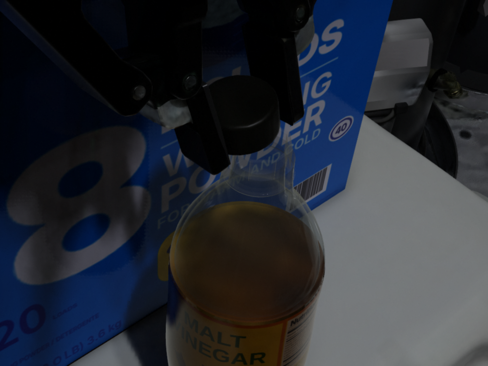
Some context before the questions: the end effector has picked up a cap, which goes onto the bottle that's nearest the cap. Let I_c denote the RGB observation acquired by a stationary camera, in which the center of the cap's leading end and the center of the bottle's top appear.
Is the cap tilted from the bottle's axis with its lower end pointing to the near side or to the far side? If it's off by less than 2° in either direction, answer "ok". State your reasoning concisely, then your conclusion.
If it were straight, the cap would be seen about 50° from end-on
It's seen about 45° from end-on
Its tail end leans 50 - 45 = 5° to the near side, so its lower end points to the far side
Final answer: far side
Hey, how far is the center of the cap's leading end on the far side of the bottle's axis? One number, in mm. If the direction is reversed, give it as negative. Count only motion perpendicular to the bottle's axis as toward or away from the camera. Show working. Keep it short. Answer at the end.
Lower end at x=240, y=126, bottle at x=260, y=141
Gap along the axis ≈ 3.7 mm
Pushed straight on, it lands at x=239, y=133
Its miss has a component of 5.2 px to the far side
Scale that way ≈ 1.75 px/mm
Offset = 5.2 / 1.75 = 3.0 mm
Final answer: 3.0
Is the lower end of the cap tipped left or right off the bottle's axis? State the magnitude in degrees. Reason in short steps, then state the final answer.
Lower end at x=240, y=126
10 mm back along its center line: x=238, y=106
If it were straight, that would be at x=242, y=105
The difference has a component of 3.8 px left
At about 2.76 px/mm, that's 3.8 / 2.76 = 1.4 mm
Its tail end leans asin(1.4 / 10) = 8° that way, so its lower end points right
Final answer: right, 8°
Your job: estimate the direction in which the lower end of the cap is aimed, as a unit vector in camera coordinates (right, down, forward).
[0.07, 0.65, 0.76]
